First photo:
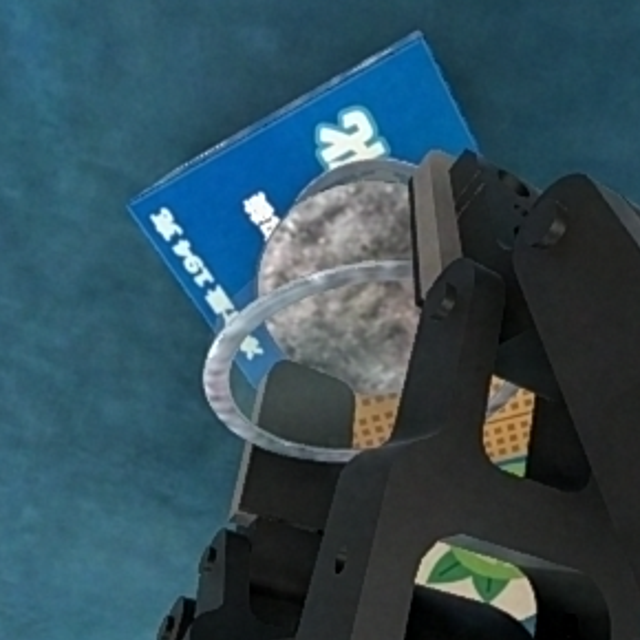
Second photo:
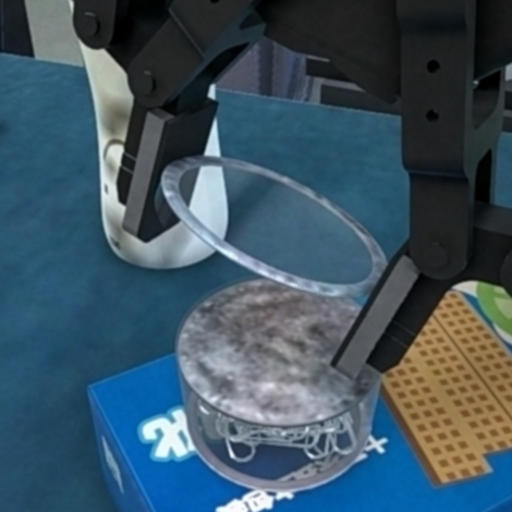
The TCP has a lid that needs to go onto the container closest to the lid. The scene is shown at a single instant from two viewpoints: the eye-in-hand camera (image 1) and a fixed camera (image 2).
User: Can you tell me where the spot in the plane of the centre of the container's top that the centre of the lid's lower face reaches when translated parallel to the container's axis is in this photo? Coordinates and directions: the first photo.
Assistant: (378, 280)
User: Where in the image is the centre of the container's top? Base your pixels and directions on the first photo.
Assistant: (374, 294)
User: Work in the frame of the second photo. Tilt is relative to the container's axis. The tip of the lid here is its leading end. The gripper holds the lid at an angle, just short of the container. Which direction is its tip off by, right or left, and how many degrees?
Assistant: Left, 22.9 degrees
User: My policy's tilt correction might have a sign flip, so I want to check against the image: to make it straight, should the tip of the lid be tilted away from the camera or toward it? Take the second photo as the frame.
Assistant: The tip should be tilted away from the camera.
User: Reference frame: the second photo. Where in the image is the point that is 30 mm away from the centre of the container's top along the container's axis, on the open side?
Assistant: (283, 258)
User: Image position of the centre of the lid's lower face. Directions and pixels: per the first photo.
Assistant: (372, 353)
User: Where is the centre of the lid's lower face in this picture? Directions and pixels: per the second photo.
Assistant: (269, 238)
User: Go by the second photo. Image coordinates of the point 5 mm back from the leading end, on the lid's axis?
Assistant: (277, 222)
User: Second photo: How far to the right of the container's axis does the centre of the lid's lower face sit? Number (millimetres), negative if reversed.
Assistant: -3.8
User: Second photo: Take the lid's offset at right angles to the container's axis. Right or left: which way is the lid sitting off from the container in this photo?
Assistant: left
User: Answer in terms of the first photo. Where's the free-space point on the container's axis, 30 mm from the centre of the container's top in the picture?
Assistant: (368, 356)
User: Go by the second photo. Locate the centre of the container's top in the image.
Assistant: (281, 343)
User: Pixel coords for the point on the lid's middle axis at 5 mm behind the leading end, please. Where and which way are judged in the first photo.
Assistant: (375, 375)
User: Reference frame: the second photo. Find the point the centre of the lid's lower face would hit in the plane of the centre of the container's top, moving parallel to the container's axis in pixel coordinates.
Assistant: (267, 341)
